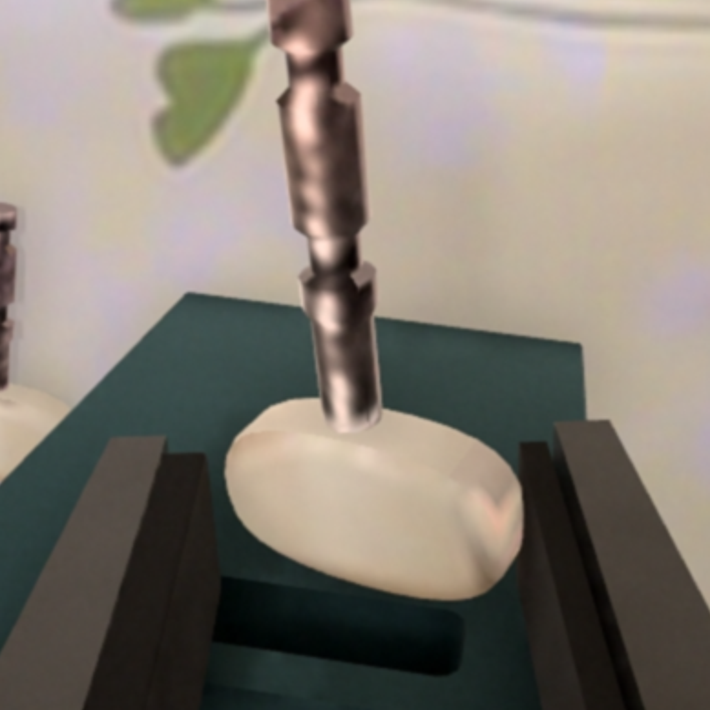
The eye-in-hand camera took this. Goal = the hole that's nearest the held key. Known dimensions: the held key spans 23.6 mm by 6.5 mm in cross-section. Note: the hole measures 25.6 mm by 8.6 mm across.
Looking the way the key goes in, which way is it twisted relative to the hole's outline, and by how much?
Clockwise, 20°
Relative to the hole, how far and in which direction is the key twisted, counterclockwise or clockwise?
It's twisted 20° clockwise.
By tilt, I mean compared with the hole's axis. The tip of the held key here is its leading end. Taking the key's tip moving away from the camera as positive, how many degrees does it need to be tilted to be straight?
-7°
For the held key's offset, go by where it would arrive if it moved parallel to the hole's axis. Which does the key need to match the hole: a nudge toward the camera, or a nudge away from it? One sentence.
It needs a nudge toward the camera.
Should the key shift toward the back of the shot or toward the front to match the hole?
Toward the front
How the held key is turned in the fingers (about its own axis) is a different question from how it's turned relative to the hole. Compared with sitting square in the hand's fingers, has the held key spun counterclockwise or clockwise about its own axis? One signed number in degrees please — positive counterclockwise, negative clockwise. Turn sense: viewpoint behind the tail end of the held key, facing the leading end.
-29
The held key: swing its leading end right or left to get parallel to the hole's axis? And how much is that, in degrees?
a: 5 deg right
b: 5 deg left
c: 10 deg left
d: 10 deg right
c
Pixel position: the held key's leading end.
[380, 568]
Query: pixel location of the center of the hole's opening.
[298, 619]
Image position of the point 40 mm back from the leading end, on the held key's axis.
[323, 58]
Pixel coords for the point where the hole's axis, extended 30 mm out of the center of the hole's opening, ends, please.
[324, 243]
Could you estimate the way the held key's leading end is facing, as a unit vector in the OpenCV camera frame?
[0.08, 0.87, 0.48]
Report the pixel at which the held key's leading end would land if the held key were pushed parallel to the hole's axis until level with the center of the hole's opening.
[377, 603]
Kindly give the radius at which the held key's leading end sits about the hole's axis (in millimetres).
6.7 mm
